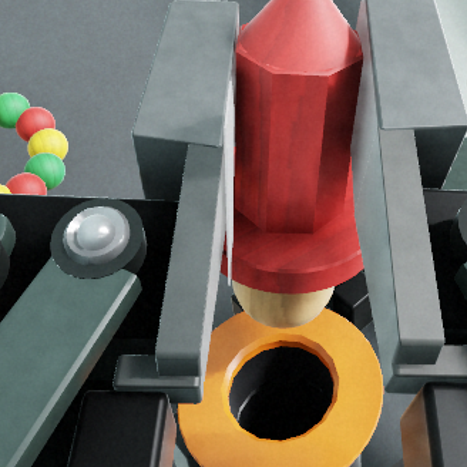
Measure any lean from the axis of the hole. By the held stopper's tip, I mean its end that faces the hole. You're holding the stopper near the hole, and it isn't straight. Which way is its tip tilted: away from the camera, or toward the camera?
away

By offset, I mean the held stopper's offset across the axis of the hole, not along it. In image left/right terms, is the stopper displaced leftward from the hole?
No

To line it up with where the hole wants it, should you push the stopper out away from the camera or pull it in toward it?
Pull in

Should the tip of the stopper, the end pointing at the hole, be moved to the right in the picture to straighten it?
Yes
